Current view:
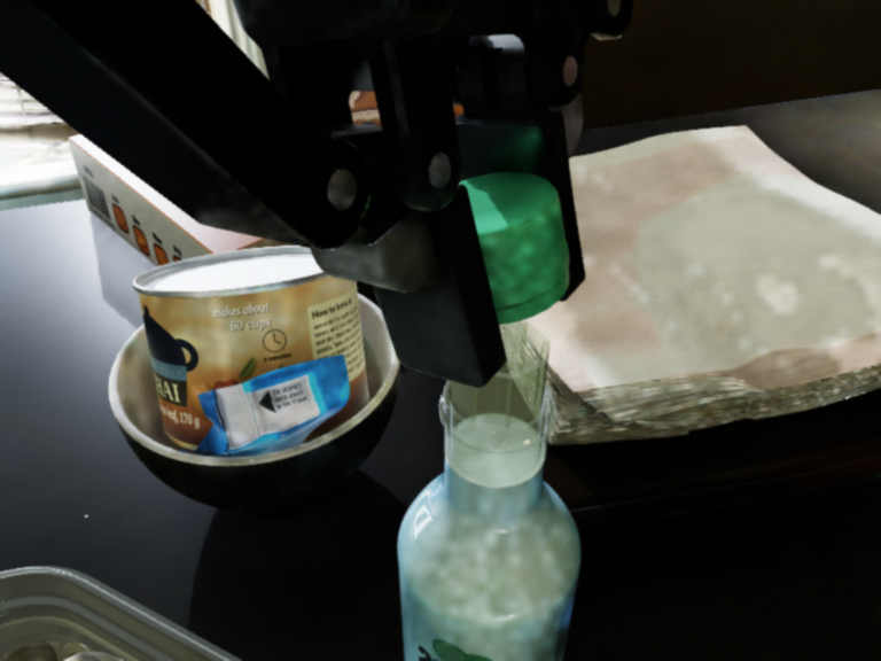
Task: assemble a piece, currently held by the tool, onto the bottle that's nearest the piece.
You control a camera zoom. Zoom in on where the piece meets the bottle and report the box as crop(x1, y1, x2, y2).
crop(440, 180, 720, 460)
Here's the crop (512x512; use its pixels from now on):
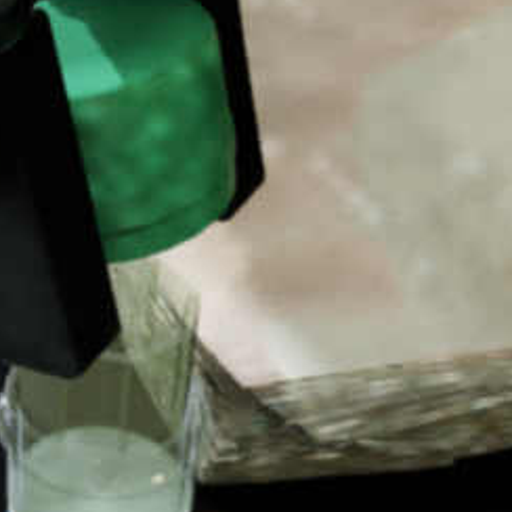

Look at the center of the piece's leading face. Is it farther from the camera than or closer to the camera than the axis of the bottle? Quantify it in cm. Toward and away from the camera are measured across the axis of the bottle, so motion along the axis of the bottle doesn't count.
Closer, 0.2 cm

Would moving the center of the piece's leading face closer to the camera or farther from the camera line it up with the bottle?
Farther

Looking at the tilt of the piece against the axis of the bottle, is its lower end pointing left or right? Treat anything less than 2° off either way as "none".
Right

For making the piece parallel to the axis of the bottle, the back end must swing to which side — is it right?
Yes

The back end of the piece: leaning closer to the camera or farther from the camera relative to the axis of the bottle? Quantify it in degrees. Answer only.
Farther, 1°

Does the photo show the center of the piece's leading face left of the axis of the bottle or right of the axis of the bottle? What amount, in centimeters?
0.0 cm

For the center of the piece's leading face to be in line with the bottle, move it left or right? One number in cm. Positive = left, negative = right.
0.0

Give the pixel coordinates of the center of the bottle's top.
(110, 302)

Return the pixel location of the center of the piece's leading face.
(116, 195)

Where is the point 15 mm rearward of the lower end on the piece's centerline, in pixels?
(91, 69)

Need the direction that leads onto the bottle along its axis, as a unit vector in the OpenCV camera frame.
[0.00, 0.79, 0.62]

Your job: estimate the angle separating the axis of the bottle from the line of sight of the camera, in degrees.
51°

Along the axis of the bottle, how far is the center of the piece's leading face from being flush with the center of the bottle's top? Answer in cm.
1.6 cm

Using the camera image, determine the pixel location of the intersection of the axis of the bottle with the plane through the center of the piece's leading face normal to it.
(118, 183)

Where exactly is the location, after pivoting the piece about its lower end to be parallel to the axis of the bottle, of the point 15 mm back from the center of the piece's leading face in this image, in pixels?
(123, 69)

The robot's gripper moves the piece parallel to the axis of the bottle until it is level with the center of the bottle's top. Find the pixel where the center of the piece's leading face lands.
(109, 314)

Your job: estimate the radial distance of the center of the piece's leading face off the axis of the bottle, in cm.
0.2 cm
